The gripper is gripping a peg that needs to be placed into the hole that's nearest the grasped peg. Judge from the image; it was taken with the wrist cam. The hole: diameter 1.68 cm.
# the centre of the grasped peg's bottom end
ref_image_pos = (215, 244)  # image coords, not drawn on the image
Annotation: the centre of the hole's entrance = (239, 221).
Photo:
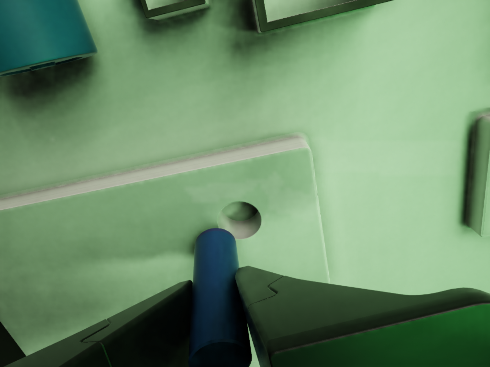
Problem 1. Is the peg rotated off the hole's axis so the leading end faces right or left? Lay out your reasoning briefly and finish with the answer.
Leading end at (215, 244)
30 mm back along its center line: (217, 303)
If it were straight, that would be at (207, 302)
The difference has a component of 10.4 px right
At about 3.28 px/mm, that's 10.4 / 3.28 = 3.2 mm
Its back end leans asin(3.2 / 30) = 6° that way, so its leading end points left
Final answer: Left

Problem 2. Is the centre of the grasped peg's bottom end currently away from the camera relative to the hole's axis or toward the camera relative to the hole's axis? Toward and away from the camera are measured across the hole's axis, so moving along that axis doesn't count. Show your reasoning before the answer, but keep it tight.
Leading end at (215, 244), hole at (239, 221)
Gap along the axis ≈ 2.2 mm
Pushed straight in, it lands at (216, 241)
Its miss has a component of 22.3 px away from the camera
Scale that way ≈ 2.15 px/mm
Offset = 22.3 / 2.15 = 10.4 mm
Final answer: Away
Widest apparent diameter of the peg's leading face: 41 px
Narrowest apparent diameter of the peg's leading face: 34 px
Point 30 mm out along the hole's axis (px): (237, 273)
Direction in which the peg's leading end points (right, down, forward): [-0.10, -0.42, 0.90]
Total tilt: 6°
